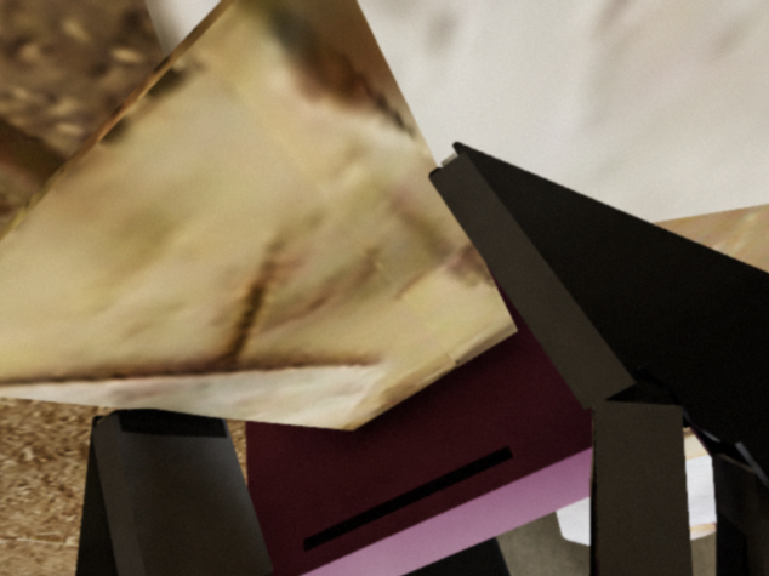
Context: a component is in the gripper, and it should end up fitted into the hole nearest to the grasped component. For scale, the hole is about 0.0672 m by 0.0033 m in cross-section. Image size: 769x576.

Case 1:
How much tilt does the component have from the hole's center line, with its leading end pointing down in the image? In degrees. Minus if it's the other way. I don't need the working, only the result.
-12
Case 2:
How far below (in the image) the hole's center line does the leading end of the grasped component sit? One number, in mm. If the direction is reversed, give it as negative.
-32.4
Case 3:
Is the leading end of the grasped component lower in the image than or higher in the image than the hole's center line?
higher
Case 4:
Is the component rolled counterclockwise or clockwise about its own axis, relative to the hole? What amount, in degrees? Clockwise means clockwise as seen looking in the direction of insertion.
counterclockwise, 2°
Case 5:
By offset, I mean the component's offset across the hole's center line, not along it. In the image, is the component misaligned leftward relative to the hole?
No
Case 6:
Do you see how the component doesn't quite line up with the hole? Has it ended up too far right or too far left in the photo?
It's ended up too far right.
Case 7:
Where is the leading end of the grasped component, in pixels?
(430, 380)
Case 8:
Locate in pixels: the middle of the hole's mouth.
(401, 501)
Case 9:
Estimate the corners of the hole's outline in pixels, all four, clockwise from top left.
(302, 539), (508, 445), (513, 457), (304, 552)
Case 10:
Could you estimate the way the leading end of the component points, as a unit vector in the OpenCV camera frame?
[0.48, 0.36, 0.80]
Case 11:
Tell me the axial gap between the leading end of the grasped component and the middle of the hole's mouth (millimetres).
3.7 mm
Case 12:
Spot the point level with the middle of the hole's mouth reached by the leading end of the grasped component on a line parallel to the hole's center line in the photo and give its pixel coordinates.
(434, 385)
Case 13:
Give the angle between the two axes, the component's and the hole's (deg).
12°
